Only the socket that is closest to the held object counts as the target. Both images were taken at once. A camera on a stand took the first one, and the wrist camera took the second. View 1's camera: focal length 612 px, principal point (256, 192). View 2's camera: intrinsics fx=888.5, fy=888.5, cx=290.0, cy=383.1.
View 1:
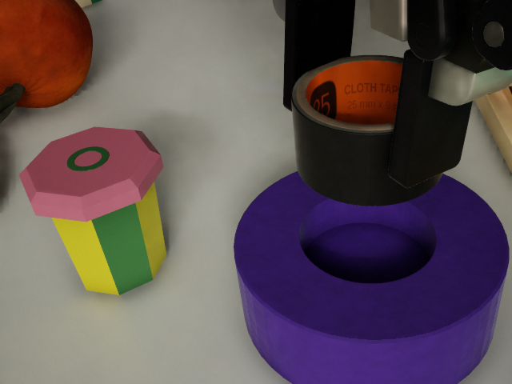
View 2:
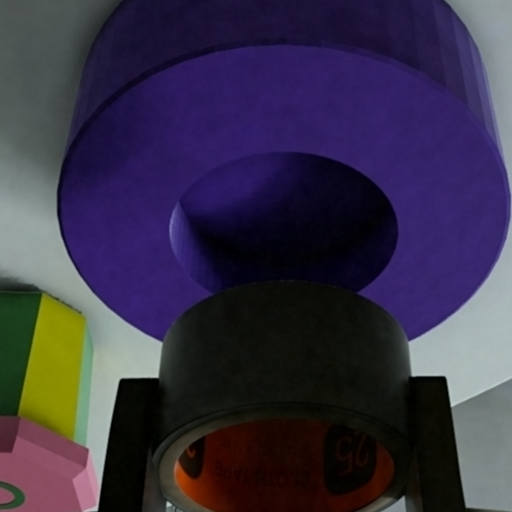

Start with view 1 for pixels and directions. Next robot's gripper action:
It's lined up and straight, so push it straight in.
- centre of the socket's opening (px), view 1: (366, 233)
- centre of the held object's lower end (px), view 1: (368, 160)
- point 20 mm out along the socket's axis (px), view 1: (367, 189)
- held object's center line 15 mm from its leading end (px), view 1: (369, 120)
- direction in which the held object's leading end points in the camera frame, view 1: [0.10, 0.78, 0.62]
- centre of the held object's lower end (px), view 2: (285, 359)
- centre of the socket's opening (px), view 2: (284, 239)
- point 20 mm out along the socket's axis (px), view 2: (283, 312)
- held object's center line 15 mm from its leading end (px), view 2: (285, 426)
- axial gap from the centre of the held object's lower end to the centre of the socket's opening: 31.6 mm
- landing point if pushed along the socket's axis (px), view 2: (286, 238)
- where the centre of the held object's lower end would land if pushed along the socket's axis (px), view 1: (367, 234)
